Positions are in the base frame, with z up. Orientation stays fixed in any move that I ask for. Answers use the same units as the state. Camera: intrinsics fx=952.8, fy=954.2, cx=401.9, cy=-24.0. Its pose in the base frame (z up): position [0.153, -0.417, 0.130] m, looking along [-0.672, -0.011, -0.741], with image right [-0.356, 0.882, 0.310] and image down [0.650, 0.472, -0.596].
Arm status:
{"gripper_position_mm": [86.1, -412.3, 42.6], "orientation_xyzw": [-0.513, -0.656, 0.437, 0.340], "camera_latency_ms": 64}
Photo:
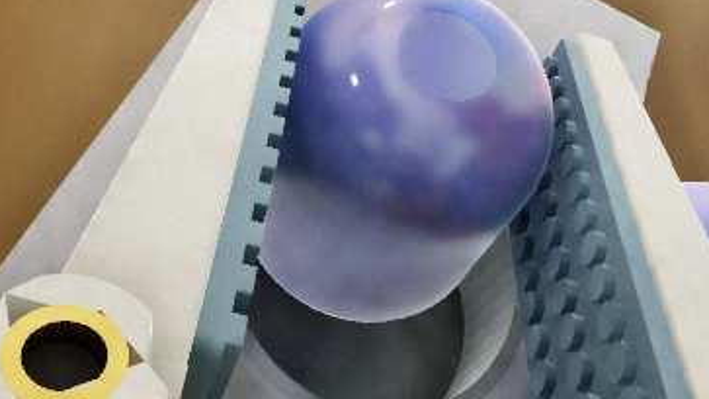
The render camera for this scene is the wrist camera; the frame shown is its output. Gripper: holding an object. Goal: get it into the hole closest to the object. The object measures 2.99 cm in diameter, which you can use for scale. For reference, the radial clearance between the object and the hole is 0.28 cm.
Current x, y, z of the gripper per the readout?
[86.1, -412.3, 42.6]
